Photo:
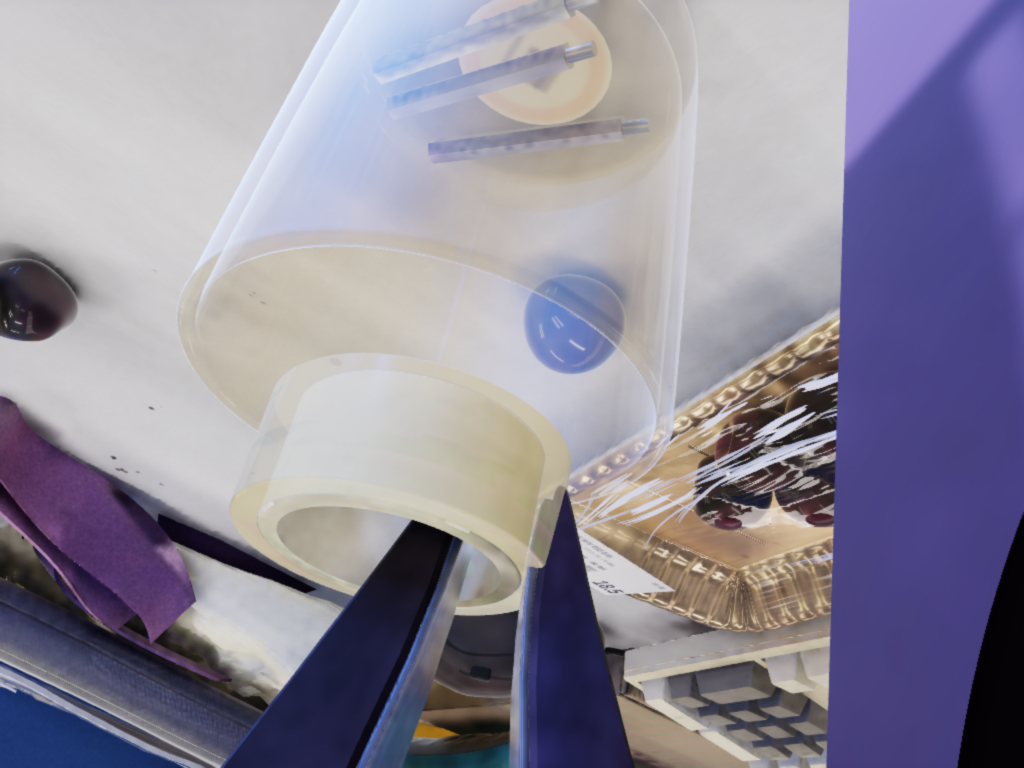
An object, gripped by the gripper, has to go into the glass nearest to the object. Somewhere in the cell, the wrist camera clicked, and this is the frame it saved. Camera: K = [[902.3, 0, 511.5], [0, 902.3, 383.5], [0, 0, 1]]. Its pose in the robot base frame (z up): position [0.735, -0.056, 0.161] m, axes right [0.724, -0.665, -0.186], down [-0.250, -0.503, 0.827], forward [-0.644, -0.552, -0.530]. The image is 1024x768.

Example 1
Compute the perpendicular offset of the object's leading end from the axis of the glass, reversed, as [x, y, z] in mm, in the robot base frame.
[-14.5, -8.5, 0.0]

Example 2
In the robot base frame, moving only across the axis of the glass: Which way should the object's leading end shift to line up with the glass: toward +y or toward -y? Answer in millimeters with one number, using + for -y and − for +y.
+8

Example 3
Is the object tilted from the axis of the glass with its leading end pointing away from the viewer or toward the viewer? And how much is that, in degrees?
Toward, 1°

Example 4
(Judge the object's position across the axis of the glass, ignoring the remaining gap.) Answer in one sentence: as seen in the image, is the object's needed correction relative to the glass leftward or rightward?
Its needed correction is leftward.

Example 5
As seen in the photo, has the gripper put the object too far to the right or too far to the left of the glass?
It has put it too far to the right.

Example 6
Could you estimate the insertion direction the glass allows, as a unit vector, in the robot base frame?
[0.00, 0.00, -1.00]

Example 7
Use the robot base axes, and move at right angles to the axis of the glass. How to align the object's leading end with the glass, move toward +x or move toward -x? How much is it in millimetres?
-x, 15 mm

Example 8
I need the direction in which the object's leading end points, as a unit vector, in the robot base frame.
[0.01, 0.01, -1.00]

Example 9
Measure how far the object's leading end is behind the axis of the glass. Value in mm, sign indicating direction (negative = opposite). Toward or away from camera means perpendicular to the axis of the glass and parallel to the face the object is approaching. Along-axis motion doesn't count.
-17

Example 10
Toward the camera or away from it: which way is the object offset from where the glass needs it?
Toward

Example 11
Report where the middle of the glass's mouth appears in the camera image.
(423,400)

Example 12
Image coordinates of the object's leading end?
(421,439)

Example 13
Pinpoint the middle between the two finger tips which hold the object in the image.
(516,482)

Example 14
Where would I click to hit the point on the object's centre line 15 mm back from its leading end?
(393,541)

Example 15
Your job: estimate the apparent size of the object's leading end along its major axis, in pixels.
307 px

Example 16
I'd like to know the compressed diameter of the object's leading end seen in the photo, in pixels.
138 px

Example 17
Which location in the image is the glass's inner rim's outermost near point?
(461,259)

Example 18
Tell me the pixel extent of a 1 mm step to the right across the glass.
6.3

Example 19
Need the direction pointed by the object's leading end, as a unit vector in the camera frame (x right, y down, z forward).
[0.19, -0.83, 0.52]

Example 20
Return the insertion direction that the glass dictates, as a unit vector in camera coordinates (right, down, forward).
[0.19, -0.83, 0.53]

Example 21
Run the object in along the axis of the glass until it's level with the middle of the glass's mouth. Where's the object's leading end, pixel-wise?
(447,347)
